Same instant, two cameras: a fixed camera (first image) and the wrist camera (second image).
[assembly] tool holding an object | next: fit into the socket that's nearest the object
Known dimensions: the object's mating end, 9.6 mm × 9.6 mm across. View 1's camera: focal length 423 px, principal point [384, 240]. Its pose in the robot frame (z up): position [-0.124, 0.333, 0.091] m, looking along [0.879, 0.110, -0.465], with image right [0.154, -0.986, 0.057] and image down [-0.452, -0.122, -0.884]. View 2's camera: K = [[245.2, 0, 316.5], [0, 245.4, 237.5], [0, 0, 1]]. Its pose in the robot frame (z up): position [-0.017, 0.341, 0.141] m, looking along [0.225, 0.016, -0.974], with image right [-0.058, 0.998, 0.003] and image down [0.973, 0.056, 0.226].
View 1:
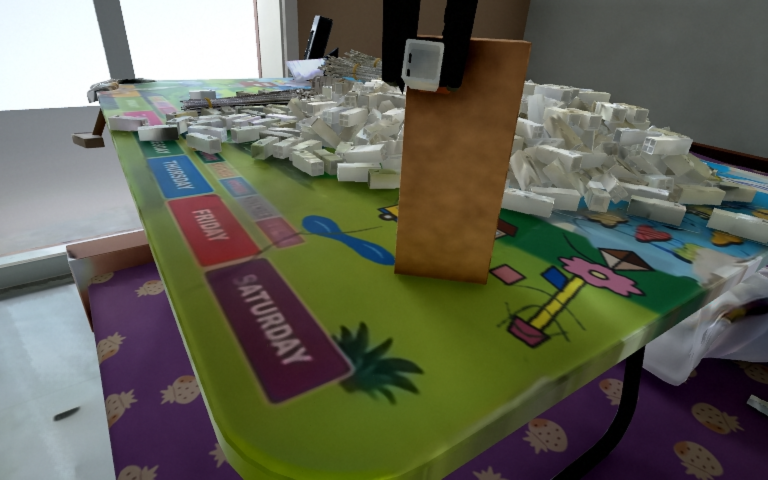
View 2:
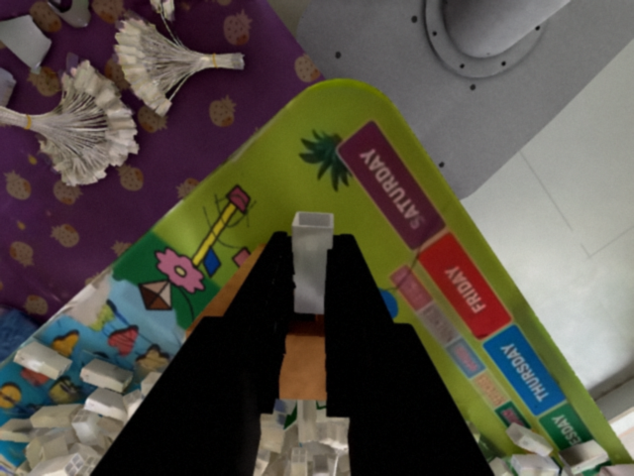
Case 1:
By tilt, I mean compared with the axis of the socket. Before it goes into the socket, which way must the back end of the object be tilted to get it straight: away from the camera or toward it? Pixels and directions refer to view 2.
The back end must be tilted 13° away from the camera.
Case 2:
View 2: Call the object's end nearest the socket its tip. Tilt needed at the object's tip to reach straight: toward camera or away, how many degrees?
Toward, 13°
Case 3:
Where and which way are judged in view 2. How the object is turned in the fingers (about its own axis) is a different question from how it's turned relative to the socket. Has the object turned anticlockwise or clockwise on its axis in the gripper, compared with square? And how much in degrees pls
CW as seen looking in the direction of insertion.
clockwise, 2°
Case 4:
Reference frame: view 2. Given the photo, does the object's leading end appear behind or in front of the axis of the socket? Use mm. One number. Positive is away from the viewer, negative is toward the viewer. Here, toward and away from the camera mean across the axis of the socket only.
-0.3
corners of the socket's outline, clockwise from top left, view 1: [420, 57], [453, 59], [449, 94], [418, 91]
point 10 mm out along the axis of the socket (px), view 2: [301, 279]
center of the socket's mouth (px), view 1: [435, 76]
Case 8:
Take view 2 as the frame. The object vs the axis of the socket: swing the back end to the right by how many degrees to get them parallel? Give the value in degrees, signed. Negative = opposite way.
1
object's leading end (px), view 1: [424, 75]
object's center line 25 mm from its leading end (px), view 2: [313, 223]
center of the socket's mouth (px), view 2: [299, 310]
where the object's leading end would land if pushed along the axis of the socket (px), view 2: [310, 312]
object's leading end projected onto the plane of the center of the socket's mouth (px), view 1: [425, 74]
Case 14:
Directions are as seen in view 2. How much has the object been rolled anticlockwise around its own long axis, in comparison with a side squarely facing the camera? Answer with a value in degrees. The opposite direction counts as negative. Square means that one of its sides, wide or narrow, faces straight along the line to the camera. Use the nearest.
-3
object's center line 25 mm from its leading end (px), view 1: [422, 61]
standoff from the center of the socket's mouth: 3.0 mm
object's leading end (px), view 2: [311, 302]
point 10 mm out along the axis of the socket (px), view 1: [434, 79]
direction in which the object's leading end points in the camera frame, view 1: [0.12, -0.24, 0.96]
